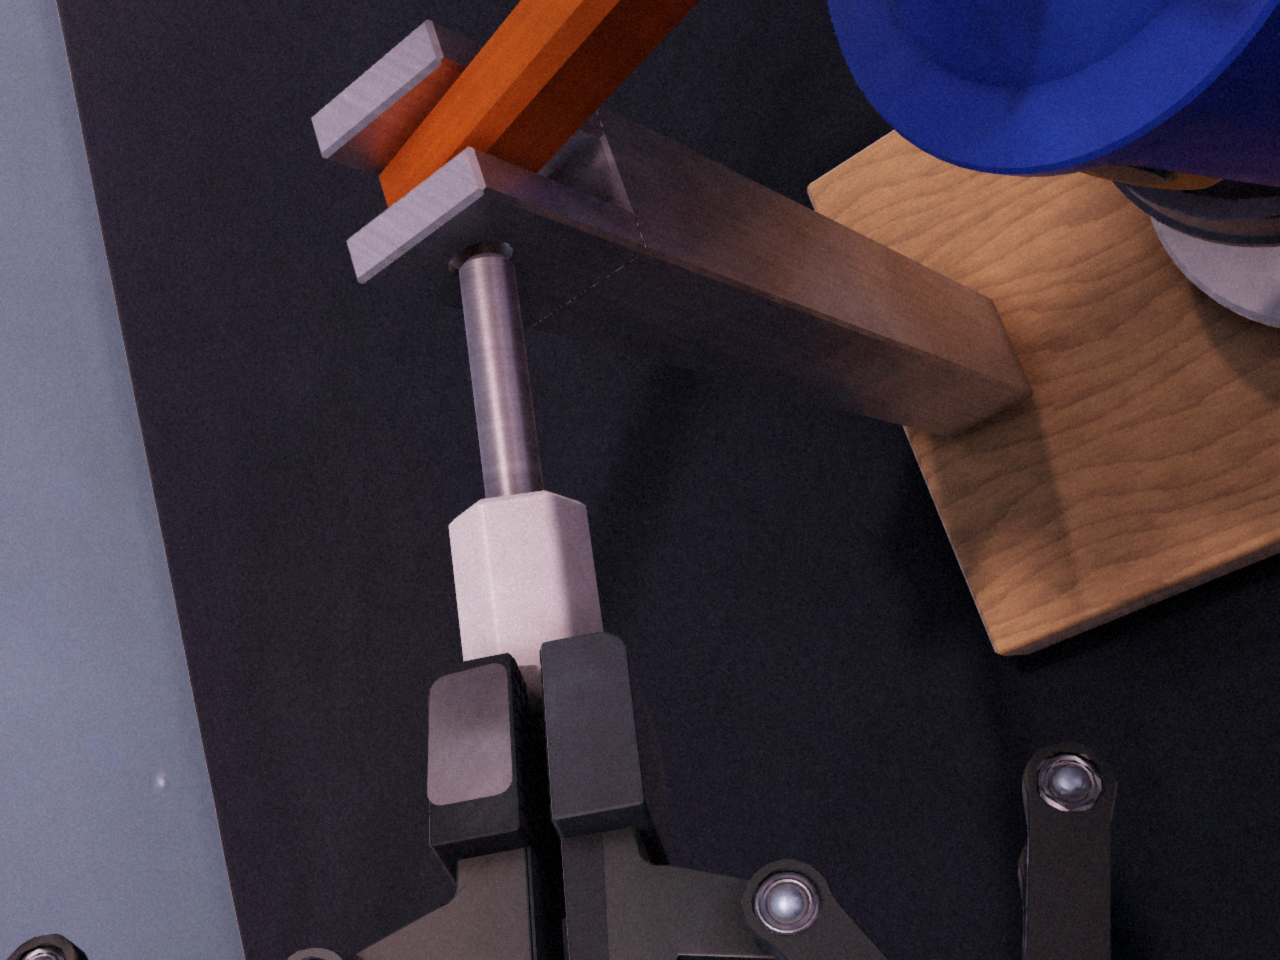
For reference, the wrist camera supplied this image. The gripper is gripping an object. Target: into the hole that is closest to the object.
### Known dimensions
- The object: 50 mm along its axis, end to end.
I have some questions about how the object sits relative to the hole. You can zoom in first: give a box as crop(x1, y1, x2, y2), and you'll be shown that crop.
crop(260, 140, 720, 600)
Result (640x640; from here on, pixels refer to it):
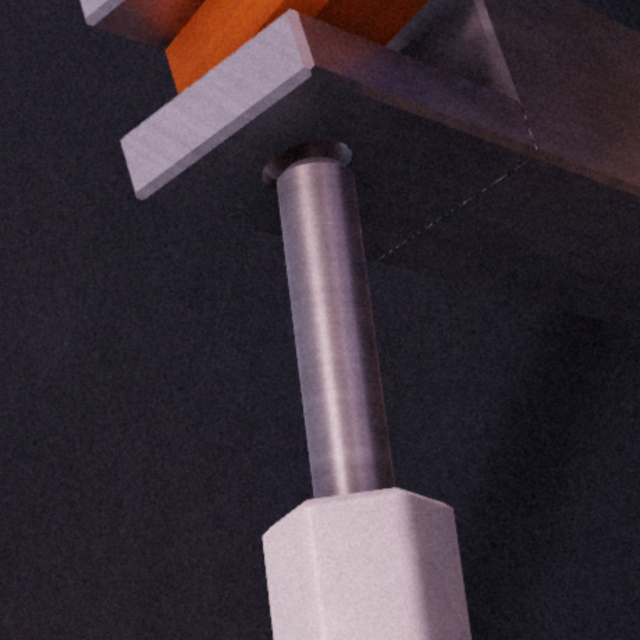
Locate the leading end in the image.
[314, 169]
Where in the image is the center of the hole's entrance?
[306, 163]
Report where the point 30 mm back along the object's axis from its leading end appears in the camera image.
[360, 540]
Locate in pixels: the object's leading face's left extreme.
[275, 175]
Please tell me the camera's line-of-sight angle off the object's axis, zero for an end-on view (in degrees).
64°
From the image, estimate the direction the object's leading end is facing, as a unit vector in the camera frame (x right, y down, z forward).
[-0.14, -0.95, 0.29]
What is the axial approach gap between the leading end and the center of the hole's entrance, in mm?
4 mm
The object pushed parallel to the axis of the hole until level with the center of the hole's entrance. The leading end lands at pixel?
[301, 129]
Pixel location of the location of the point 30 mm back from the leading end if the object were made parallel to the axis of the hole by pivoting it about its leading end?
[425, 523]
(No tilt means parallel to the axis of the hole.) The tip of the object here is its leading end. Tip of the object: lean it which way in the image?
Left
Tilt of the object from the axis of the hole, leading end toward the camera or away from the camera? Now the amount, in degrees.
toward, 1°
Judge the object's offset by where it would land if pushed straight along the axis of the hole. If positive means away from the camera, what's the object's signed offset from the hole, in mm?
-6 mm
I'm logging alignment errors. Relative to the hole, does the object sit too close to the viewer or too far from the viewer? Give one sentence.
It sits too close to the viewer.
